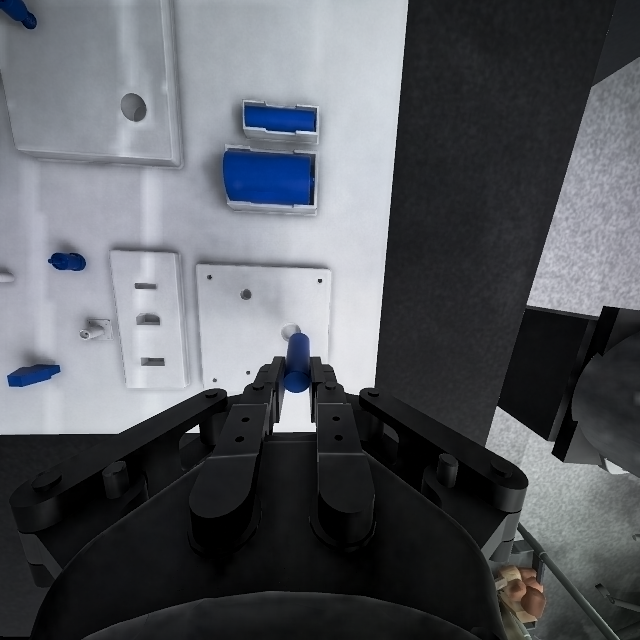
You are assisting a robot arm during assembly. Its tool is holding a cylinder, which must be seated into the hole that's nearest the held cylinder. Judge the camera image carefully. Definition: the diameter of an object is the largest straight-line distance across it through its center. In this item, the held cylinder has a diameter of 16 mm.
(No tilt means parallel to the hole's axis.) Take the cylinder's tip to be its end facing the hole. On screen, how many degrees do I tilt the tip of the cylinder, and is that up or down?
12°, down
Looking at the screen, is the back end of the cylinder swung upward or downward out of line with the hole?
downward
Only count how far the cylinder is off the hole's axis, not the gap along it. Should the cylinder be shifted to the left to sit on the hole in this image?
Yes
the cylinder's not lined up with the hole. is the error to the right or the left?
to the right
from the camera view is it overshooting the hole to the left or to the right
to the right
